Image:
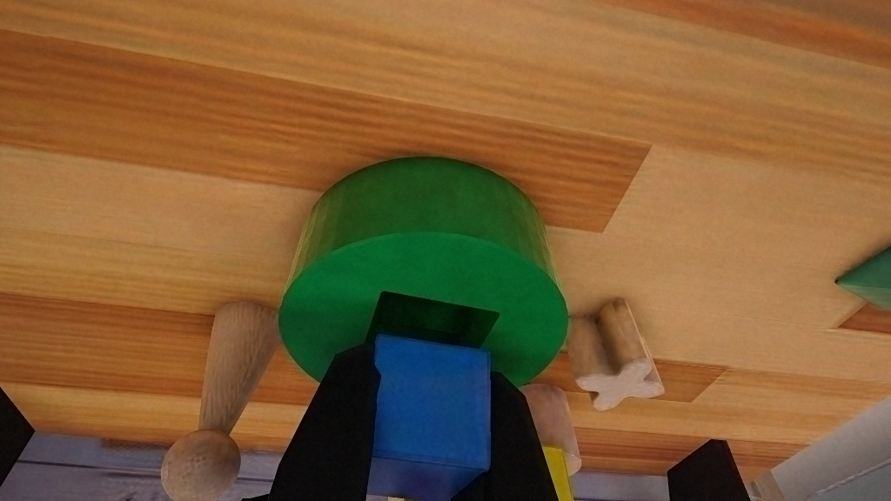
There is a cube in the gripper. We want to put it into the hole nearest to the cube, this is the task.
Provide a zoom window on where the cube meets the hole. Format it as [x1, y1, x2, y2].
[290, 141, 650, 501]
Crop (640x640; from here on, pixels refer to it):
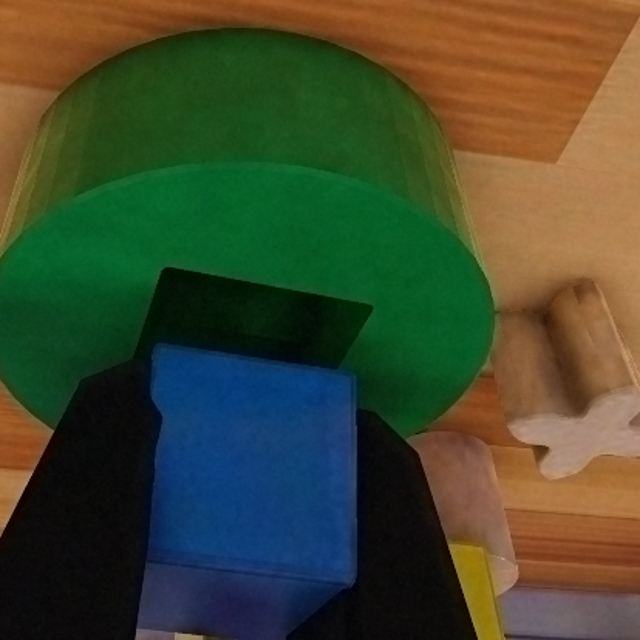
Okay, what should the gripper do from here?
Swing the cube's tail end 5° right and 4° closer to the camera, pivoting on its leading end. Roll it 7° clockwise, as seen from its tail end. Move the cube 4.8 mm closer to the camera. Then guide it straight in.
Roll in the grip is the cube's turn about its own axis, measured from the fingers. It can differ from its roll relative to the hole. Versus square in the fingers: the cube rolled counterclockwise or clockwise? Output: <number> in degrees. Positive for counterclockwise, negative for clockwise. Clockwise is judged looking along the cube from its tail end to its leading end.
+6
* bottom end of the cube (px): [240, 406]
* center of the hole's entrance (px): [240, 354]
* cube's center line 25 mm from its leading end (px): [223, 577]
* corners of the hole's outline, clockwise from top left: [163, 265], [375, 305], [302, 426], [119, 398]
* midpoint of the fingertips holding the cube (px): [238, 433]
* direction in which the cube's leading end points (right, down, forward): [0.06, -0.74, 0.67]
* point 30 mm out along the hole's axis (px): [238, 547]
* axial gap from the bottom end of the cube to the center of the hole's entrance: 6.0 mm
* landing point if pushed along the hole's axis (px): [240, 373]
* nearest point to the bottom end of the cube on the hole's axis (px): [240, 388]
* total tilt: 6°
